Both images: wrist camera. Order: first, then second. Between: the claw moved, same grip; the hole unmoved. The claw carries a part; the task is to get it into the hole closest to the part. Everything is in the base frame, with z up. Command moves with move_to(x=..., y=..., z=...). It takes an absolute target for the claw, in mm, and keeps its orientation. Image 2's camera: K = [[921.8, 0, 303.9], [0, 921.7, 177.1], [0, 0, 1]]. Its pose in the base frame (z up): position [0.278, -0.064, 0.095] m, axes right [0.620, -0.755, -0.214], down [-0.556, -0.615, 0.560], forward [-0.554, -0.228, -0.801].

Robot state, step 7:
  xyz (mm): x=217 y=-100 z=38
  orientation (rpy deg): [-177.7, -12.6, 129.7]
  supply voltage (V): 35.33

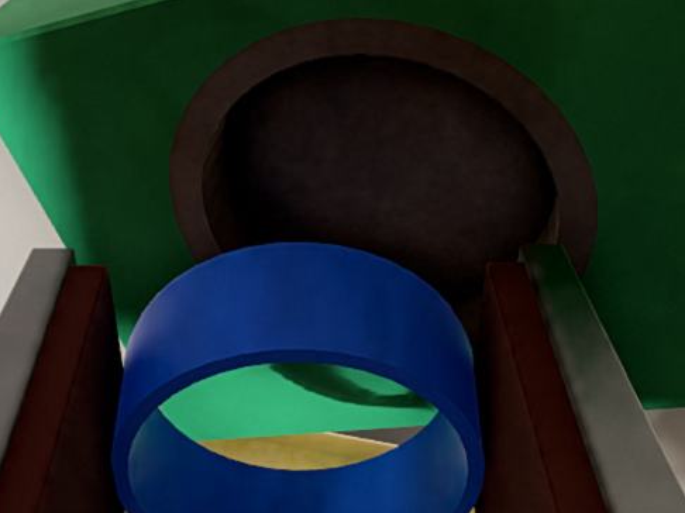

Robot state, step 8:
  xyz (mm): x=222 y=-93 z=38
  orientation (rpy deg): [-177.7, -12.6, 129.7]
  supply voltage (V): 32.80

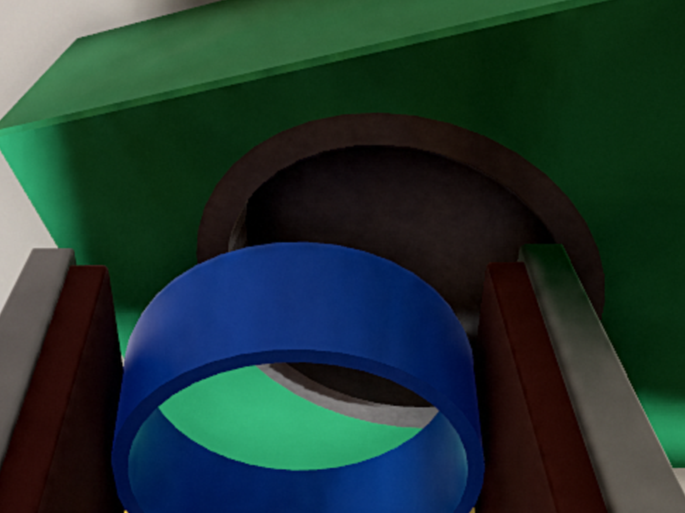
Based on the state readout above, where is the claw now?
x=222 y=-93 z=38

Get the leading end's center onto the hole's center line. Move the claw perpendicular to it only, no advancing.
move_to(x=228, y=-97, z=38)

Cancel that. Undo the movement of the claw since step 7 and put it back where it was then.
move_to(x=217, y=-100, z=38)
